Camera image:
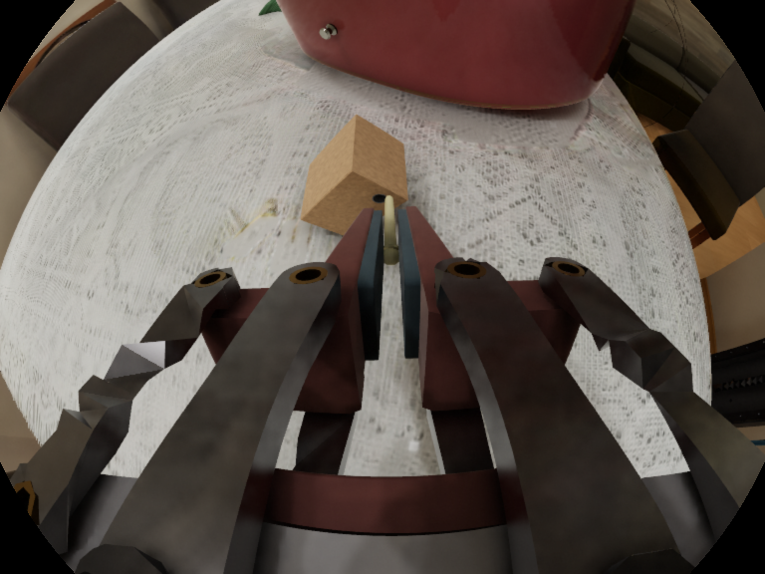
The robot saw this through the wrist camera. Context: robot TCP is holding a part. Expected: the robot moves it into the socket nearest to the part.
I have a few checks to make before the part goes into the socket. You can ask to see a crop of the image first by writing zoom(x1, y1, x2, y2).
zoom(330, 120, 460, 250)
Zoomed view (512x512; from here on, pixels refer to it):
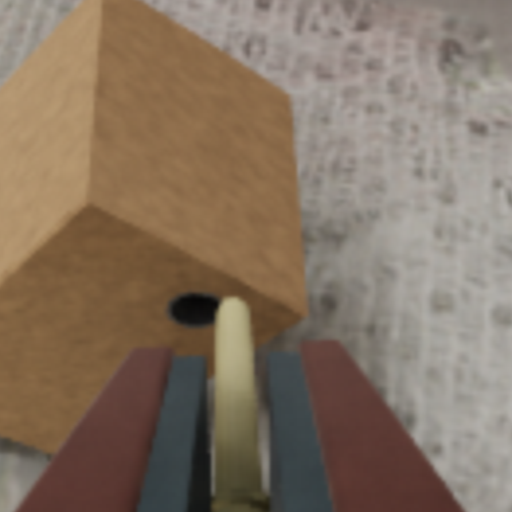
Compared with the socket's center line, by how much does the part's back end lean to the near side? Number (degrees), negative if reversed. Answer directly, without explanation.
-7
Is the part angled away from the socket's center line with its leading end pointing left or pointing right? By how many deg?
0 deg
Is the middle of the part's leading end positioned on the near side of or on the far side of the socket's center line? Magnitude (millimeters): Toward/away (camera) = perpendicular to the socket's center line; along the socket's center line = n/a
Near side, 6.1 mm
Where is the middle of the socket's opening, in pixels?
(196,310)
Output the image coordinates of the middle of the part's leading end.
(232,303)
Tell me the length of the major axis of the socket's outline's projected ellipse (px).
51 px
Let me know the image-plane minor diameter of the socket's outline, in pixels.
31 px
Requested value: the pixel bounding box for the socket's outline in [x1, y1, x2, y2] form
[170, 294, 221, 325]
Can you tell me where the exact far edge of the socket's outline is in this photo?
(196,325)
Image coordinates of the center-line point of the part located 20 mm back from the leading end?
(238,474)
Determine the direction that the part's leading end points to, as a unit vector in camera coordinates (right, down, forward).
[-0.02, -0.97, 0.23]
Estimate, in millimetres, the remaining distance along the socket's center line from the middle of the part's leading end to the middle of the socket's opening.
3.8 mm
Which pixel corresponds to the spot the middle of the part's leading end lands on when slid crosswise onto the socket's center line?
(196,337)
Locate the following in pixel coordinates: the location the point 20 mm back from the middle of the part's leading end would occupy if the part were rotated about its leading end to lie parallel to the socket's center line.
(237,463)
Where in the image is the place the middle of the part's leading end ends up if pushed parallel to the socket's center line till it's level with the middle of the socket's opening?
(232,276)
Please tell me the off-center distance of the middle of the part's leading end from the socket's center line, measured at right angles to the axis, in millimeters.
7.3 mm
